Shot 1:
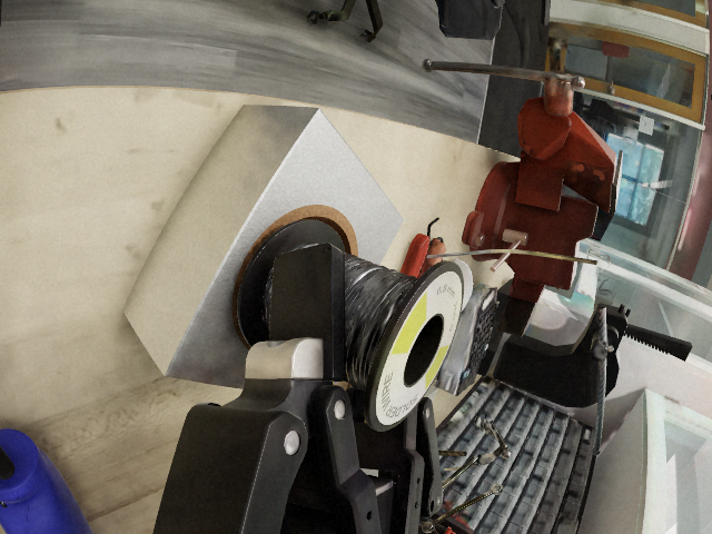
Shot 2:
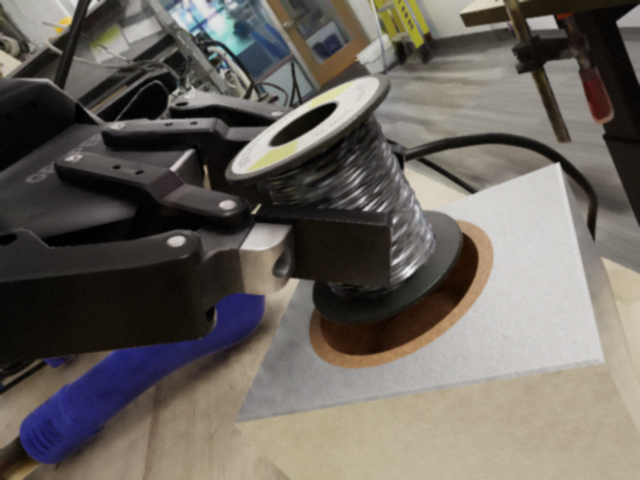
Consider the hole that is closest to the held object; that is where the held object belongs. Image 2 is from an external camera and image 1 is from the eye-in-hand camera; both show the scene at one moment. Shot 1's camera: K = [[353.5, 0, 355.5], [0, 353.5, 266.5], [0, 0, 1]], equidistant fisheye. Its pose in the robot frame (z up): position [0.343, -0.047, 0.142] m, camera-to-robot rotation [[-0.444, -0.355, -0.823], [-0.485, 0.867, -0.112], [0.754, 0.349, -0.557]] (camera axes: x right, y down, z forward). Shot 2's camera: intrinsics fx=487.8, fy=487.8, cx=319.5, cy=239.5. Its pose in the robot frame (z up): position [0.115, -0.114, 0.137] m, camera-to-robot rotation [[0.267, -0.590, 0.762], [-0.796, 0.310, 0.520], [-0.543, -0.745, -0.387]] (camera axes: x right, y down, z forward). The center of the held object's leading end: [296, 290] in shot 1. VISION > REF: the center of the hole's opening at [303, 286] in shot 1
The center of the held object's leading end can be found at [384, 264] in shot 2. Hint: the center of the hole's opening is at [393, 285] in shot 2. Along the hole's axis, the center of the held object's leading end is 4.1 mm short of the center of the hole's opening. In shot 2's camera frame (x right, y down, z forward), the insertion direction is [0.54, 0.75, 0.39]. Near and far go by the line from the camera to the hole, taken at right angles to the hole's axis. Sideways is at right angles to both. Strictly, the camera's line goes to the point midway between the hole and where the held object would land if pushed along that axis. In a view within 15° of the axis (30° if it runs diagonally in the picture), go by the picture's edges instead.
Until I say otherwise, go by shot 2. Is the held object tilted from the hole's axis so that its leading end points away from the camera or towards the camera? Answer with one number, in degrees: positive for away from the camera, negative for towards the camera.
2
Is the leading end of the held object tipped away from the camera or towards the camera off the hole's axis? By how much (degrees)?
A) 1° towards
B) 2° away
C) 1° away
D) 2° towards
B
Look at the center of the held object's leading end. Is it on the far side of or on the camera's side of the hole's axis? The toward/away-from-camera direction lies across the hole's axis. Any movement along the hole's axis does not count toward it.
far side
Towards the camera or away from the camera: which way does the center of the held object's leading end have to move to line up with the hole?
towards
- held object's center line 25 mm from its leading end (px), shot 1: [347, 315]
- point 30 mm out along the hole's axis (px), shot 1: [360, 318]
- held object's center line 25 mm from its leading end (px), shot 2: [350, 206]
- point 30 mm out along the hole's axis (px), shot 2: [346, 215]
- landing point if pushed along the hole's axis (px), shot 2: [390, 273]
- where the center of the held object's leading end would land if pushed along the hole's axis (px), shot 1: [289, 286]
